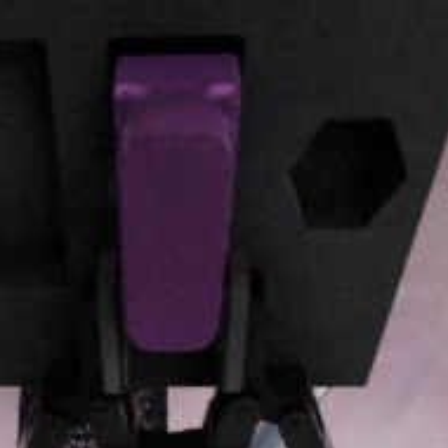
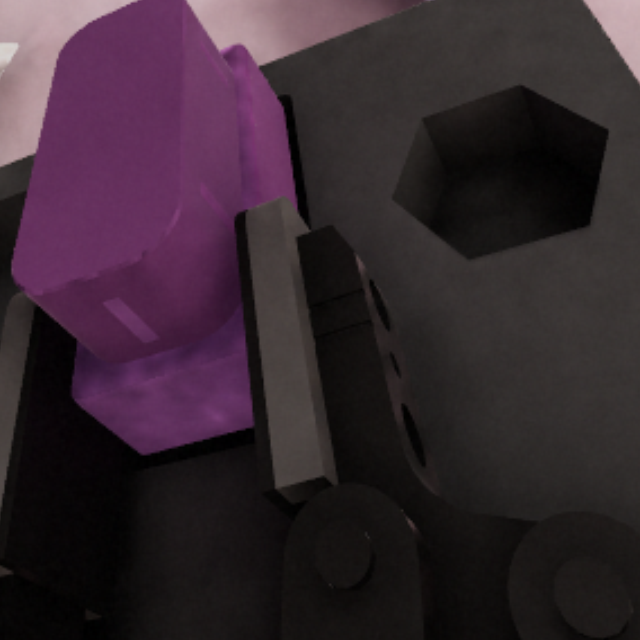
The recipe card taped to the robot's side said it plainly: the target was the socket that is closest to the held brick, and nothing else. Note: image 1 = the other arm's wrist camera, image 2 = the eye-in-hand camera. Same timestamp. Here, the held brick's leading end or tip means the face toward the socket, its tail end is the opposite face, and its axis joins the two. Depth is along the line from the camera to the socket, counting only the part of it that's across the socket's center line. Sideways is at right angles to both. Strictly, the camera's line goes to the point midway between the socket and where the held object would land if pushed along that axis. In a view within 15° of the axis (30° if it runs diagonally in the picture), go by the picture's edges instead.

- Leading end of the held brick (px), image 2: (221, 253)
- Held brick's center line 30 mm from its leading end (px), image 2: (131, 144)
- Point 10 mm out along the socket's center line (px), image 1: (171, 197)
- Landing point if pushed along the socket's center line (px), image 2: (224, 258)
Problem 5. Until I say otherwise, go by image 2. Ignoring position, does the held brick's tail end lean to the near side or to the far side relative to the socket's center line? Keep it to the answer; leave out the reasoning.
Far side
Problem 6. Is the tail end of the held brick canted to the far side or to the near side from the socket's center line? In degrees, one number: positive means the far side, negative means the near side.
2
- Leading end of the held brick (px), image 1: (174, 186)
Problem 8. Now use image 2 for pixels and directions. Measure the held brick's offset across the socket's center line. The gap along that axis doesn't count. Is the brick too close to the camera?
Yes.
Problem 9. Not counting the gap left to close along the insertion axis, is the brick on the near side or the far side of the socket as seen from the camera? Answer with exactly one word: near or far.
near
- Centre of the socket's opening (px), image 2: (219, 253)
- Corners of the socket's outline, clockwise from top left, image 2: (143, 146), (290, 91), (340, 422), (122, 474)
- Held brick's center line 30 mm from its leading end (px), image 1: (173, 242)
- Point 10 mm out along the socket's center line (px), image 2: (193, 222)
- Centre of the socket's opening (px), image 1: (171, 179)
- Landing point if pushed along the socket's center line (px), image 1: (174, 183)
